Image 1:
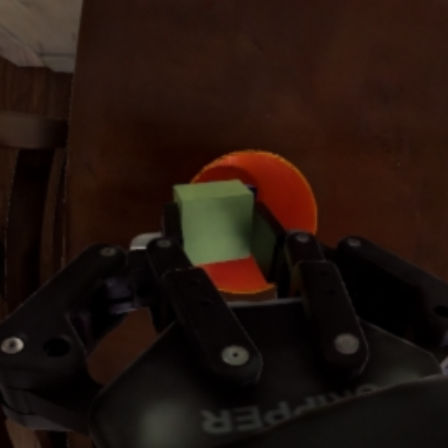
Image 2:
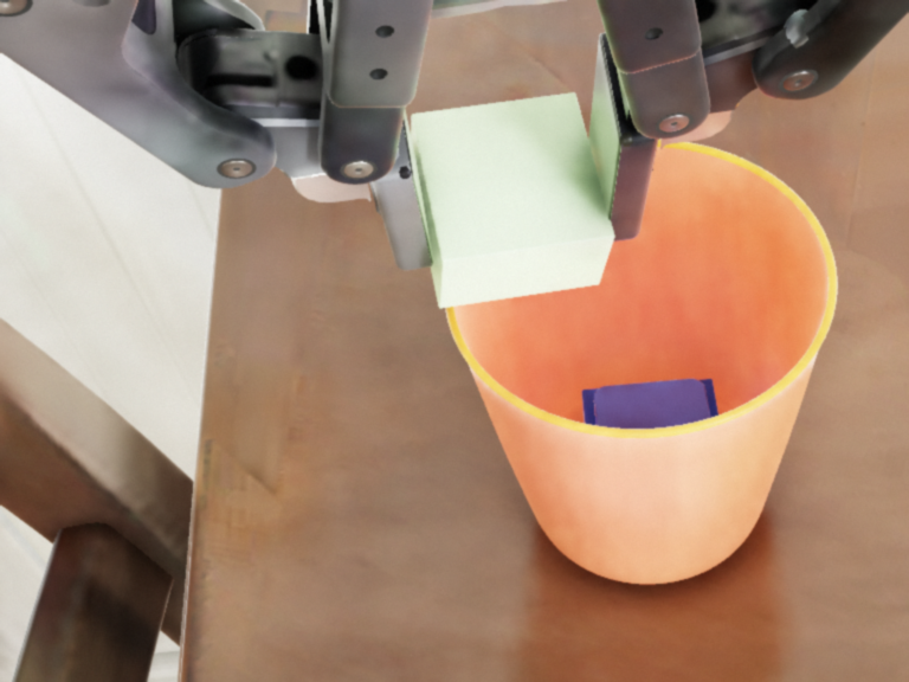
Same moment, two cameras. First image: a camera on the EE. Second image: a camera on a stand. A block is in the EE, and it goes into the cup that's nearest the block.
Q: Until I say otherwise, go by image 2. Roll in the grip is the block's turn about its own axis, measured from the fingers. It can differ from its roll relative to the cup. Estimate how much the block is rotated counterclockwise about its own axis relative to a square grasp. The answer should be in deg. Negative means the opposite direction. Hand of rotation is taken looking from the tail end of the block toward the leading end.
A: 4

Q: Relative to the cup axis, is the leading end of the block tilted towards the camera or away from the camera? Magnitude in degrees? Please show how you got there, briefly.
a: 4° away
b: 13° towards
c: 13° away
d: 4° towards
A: If it were straight, the block would be seen about 43° from end-on
It's seen about 30° from end-on
Its tail end leans 43 - 30 = 13° towards the camera, so its leading end points away from the camera
So: c

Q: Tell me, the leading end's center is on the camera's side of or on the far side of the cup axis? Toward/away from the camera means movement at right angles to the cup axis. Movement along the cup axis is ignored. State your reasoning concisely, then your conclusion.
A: Image 2: leading end at (503, 225), cup at (635, 274)
Image 1: leading end at (206, 213), cup at (249, 224)
Let g be the gap along the axis, d the offset away from image 2's camera, and s the offset to the right in image 2
s ≈ -24.8 mm
In image 2 it looks 11.0 mm out along the axis: 0.64 g + 0.76 d + 0.06 s = 11.0
In image 1 it looks -19.0 mm out along the axis: 0.3 g - 0.54 d + 0.79 s = -19.0
Solving: g = 12.5 mm, d = 5.9 mm
So: far side

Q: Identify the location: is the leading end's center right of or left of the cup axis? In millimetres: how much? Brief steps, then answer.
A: Leading end at (503, 225), cup at (635, 274)
Gap along the axis ≈ 12.4 mm
Pushed straight in, it lands at (510, 267)
Its miss has a component of 124.1 px left
Scale that way ≈ 5.0 px/mm
Offset = 124.1 / 5.0 = 24.8 mm
So: left, 24.8 mm

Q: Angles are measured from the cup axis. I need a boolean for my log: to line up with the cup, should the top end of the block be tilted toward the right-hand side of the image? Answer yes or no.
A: no

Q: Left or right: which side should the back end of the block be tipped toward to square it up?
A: Left
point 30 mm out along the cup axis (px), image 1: (264, 237)
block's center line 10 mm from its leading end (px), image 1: (212, 222)
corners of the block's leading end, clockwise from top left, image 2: (409, 168), (563, 147), (599, 285), (438, 309)
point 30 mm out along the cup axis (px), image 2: (630, 167)
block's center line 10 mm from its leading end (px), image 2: (507, 199)
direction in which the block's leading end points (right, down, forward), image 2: [-0.05, 0.42, 0.91]
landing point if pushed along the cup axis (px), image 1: (203, 209)
